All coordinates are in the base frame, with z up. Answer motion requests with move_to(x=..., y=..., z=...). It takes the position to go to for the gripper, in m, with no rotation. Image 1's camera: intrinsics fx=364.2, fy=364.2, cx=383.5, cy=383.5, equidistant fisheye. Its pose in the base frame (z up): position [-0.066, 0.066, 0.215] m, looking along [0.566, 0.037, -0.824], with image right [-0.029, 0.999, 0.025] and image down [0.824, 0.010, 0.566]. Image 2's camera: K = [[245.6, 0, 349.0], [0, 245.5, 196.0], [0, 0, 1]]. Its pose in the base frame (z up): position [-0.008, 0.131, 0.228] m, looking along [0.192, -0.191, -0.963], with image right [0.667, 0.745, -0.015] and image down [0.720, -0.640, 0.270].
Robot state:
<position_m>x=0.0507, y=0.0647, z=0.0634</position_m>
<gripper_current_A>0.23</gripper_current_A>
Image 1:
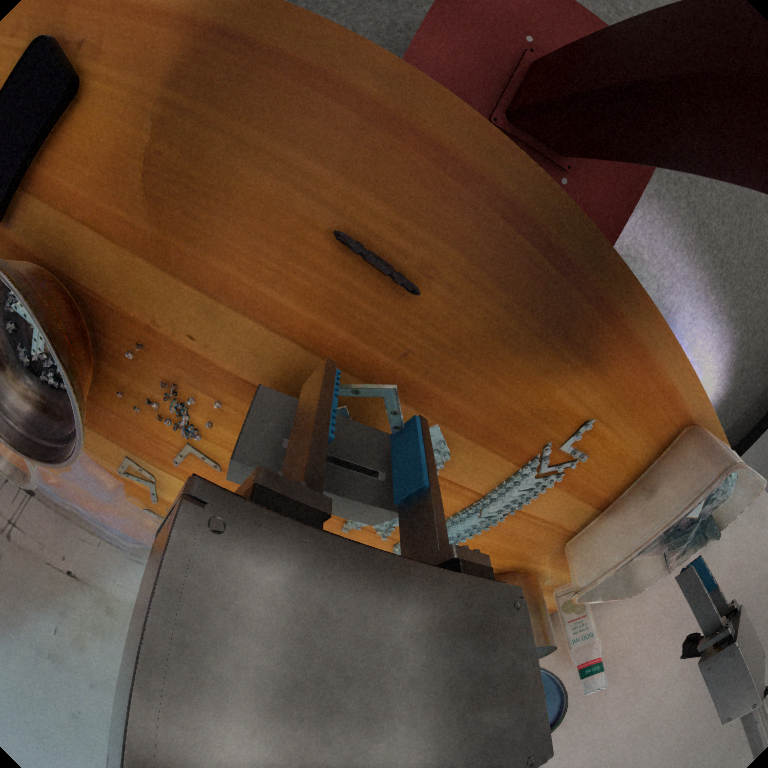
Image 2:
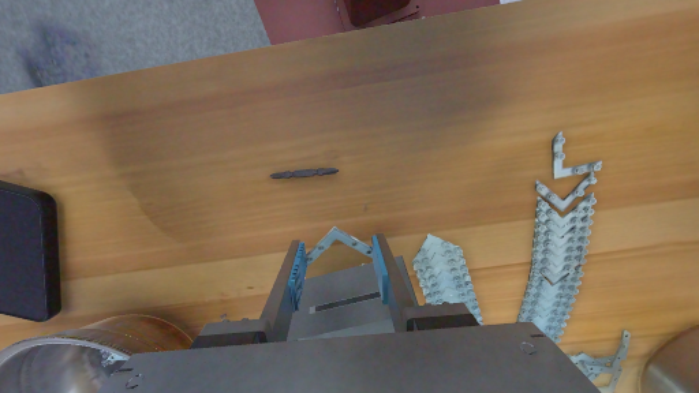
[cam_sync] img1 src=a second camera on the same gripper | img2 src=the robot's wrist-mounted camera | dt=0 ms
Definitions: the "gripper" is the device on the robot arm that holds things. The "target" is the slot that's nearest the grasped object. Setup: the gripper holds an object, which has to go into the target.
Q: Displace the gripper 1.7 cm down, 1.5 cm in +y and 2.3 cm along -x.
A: move_to(x=0.0277, y=0.0797, z=0.0464)

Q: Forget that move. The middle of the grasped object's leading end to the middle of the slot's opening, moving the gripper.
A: move_to(x=0.0743, y=0.0529, z=0.0758)
